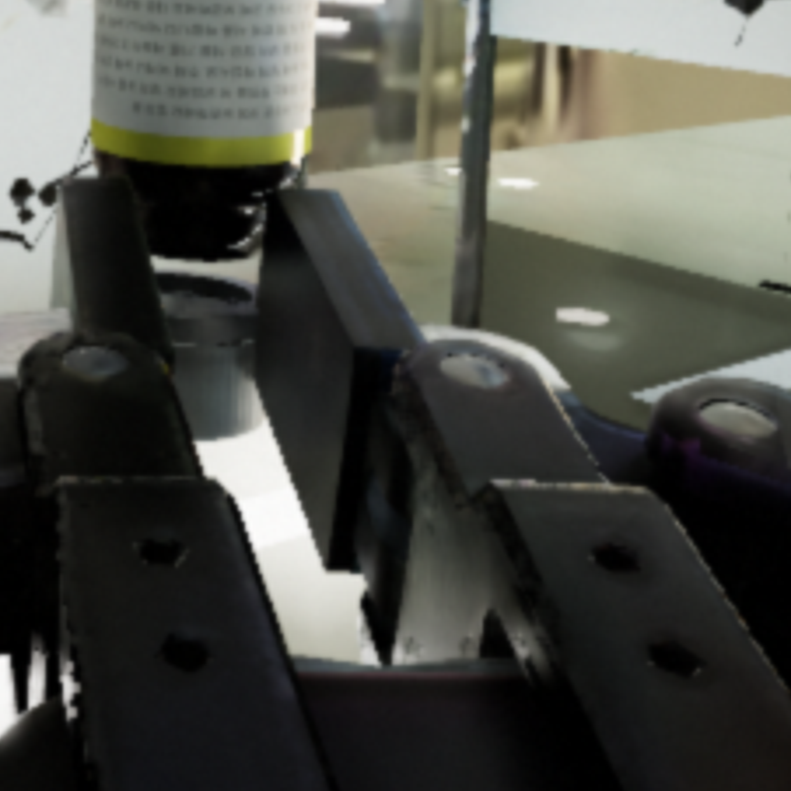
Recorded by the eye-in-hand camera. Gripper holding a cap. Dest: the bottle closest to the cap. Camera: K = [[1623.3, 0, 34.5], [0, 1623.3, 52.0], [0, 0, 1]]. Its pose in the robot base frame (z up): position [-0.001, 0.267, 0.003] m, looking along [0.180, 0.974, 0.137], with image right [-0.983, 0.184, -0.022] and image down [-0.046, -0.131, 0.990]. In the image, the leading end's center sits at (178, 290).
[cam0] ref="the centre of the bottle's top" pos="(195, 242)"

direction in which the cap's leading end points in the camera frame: [0.05, -0.99, -0.09]
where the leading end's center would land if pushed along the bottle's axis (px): (179, 242)
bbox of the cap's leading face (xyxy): [81, 267, 276, 315]
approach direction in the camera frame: [0.02, -0.99, -0.14]
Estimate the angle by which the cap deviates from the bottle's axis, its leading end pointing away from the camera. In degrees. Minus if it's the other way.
+3
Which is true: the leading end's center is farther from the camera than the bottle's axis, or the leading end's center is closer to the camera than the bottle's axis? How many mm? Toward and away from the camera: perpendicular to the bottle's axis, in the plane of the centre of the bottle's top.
0.4 mm closer
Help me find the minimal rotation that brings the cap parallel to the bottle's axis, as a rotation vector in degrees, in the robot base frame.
[-3, -1, 0]
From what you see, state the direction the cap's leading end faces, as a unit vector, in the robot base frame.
[-0.02, 0.05, -1.00]
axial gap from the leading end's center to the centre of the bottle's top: 5.3 mm
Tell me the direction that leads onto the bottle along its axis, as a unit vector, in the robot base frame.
[0.00, 0.00, -1.00]
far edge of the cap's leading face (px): (179, 268)
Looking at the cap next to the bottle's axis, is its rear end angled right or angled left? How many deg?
2 deg left
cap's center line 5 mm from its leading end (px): (175, 334)
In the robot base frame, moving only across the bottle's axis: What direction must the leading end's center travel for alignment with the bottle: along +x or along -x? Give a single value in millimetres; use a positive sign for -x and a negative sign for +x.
+1.7
